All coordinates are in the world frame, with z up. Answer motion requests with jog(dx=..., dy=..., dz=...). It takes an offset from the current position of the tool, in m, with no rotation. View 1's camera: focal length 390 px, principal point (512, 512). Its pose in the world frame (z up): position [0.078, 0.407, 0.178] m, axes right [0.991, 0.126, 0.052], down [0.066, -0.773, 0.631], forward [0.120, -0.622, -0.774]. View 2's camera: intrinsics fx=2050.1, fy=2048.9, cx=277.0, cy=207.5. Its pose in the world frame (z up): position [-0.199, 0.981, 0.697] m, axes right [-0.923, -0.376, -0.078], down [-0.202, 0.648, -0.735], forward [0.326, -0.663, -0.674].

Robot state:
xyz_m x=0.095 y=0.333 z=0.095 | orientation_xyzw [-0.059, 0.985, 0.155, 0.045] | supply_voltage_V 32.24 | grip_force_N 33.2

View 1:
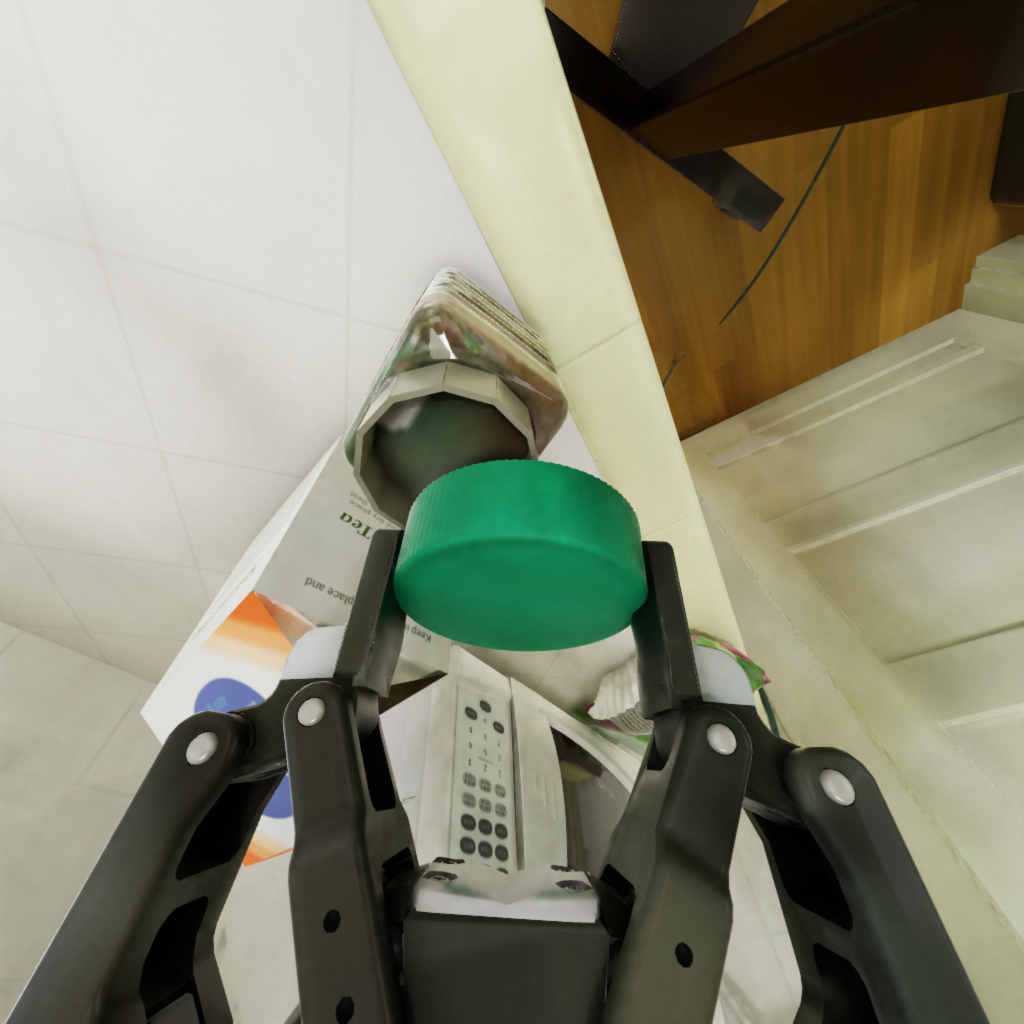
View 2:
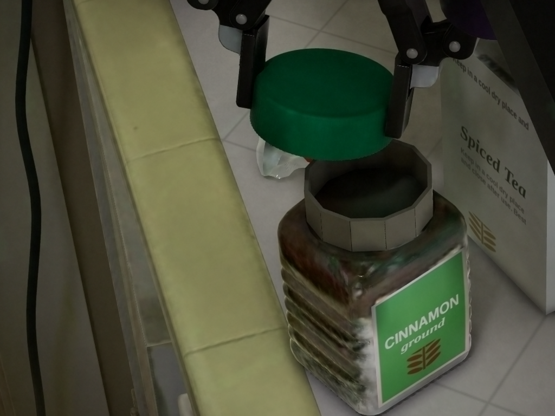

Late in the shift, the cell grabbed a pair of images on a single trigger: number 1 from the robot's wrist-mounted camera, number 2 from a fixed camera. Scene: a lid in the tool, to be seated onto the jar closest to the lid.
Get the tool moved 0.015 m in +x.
jog(dx=0.015, dy=0.000, dz=0.000)
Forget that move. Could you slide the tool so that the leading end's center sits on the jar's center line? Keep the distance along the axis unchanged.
jog(dx=-0.023, dy=0.006, dz=0.000)
